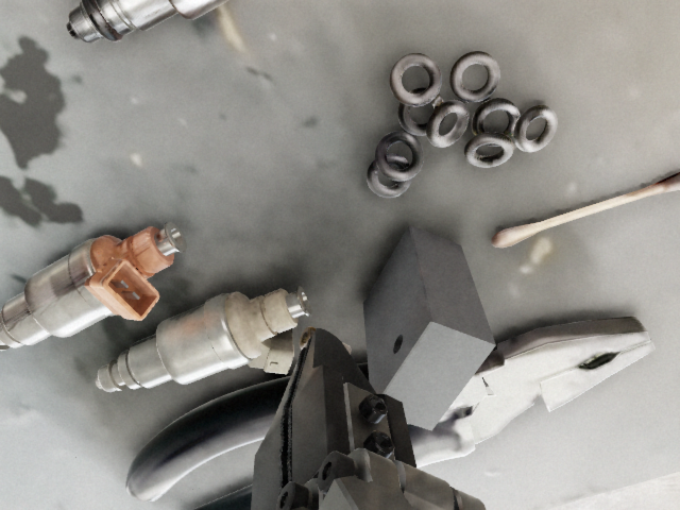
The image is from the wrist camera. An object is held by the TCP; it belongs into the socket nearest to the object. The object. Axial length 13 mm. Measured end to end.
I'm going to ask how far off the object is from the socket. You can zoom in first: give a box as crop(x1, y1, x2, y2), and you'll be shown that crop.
crop(280, 280, 440, 440)
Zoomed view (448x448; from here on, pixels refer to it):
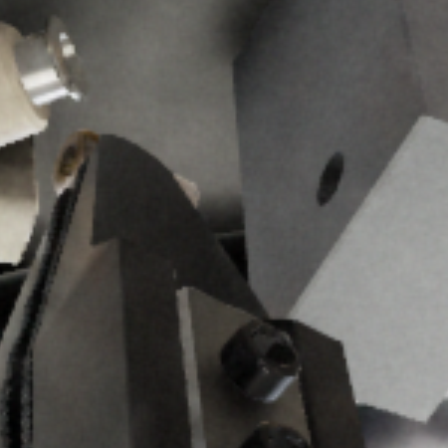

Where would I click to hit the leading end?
[191, 204]

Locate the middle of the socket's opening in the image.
[330, 178]

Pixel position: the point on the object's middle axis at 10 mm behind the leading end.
[100, 172]

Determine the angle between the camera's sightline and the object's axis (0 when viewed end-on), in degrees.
62°

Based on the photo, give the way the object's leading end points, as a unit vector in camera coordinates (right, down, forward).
[0.84, 0.36, 0.40]

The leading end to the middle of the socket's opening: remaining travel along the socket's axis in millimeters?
14.8 mm

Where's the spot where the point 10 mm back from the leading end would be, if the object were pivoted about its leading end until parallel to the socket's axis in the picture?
[93, 170]

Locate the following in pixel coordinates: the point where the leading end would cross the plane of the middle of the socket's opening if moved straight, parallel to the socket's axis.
[330, 252]

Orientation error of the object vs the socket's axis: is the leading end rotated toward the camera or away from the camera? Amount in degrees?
Away, 10°

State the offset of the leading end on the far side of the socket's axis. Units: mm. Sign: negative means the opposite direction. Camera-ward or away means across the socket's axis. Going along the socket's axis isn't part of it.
-6.1

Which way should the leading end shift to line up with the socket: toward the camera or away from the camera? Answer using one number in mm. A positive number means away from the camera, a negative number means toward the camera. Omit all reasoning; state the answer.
6.1
